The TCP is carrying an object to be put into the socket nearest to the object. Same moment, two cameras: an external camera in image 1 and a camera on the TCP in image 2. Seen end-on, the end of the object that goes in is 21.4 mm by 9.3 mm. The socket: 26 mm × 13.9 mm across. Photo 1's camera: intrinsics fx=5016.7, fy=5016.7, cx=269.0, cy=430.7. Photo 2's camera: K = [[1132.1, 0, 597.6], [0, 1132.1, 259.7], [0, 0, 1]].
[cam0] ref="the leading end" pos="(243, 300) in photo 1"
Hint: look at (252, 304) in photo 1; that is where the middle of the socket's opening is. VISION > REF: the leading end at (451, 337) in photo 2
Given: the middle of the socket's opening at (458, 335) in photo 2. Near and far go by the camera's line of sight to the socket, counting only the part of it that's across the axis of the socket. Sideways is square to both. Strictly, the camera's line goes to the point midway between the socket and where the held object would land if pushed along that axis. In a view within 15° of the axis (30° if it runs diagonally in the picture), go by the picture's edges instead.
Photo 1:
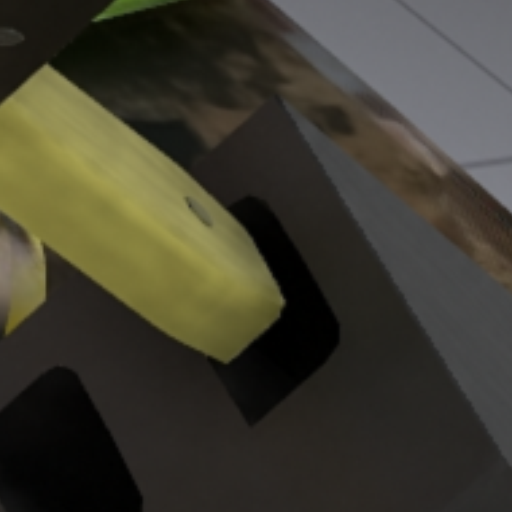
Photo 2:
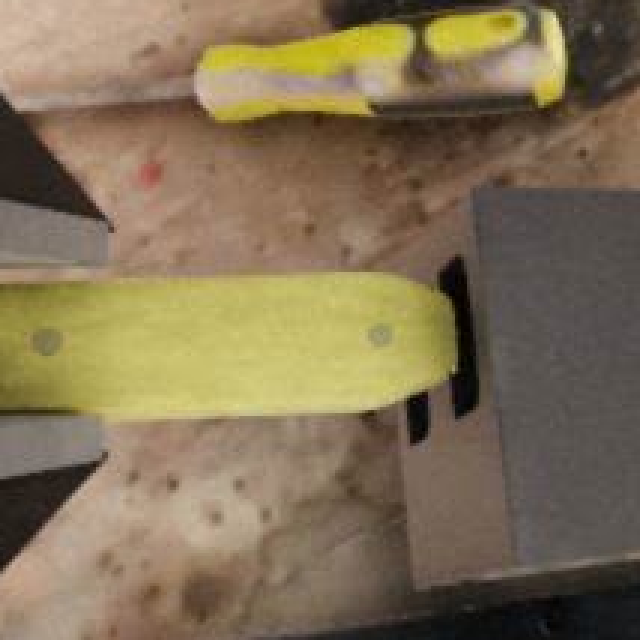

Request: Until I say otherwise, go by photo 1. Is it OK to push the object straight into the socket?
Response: Yes. It's lined up and straight, so slide it straight in.

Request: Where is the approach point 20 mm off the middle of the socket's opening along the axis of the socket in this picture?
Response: (131, 208)

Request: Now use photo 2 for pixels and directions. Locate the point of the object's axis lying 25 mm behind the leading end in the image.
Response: (297, 341)

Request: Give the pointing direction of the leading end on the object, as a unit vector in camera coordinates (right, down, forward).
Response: [0.91, 0.00, 0.42]

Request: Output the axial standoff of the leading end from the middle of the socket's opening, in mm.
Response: 1.2

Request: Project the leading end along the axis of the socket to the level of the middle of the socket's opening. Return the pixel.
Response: (458, 336)

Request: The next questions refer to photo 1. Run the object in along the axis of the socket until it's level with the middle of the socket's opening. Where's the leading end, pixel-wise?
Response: (250, 306)
